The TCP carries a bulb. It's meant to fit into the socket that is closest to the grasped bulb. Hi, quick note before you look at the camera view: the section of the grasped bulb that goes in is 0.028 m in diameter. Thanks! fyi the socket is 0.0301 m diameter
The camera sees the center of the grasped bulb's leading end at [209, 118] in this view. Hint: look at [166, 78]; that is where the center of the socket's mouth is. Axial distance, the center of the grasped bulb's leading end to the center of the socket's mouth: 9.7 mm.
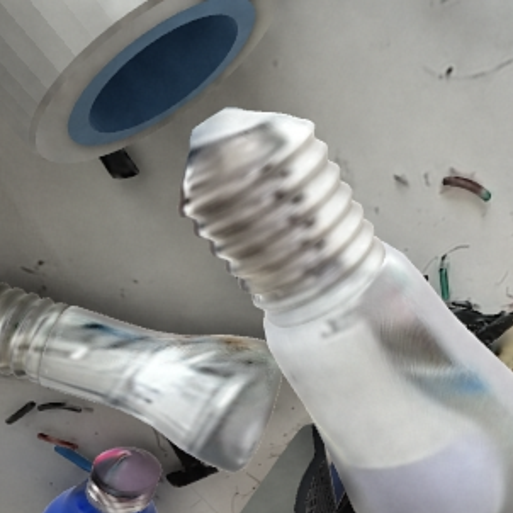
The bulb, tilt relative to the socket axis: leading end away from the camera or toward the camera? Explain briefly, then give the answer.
If it were straight, the bulb would be seen about 79° from end-on
It's seen about 91° from end-on
Its back end leans 91 - 79 = 12° away from the camera, so its leading end points toward the camera
Answer: Toward

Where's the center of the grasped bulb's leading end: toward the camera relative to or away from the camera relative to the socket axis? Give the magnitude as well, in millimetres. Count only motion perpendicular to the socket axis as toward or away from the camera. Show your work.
Leading end at [209, 118], socket at [166, 78]
Gap along the axis ≈ 9.7 mm
Pushed straight in, it lands at [160, 51]
Its miss has a component of 24.6 px toward the camera
Scale that way ≈ 2.34 px/mm
Offset = 24.6 / 2.34 = 10.5 mm
Answer: Toward, 10.5 mm

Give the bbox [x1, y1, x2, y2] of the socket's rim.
[88, 14, 237, 132]

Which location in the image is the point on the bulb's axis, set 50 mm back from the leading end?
[371, 349]

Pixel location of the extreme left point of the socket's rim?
[93, 132]

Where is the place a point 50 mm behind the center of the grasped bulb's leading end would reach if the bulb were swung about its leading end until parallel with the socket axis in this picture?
[389, 361]

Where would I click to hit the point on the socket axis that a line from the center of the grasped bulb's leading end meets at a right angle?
[209, 135]
